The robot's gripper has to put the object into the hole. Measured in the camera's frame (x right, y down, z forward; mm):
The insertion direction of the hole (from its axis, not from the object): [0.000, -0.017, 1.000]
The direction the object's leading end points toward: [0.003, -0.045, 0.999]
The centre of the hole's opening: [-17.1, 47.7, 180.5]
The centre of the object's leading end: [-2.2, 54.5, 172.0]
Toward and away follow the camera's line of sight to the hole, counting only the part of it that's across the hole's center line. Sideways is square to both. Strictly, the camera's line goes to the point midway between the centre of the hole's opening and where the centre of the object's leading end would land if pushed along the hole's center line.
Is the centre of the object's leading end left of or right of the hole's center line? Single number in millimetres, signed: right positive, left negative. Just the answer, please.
16

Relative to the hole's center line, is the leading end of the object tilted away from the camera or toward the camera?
Toward

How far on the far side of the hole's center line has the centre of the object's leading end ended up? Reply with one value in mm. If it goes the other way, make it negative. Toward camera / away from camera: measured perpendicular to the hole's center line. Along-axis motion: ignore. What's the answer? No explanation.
4
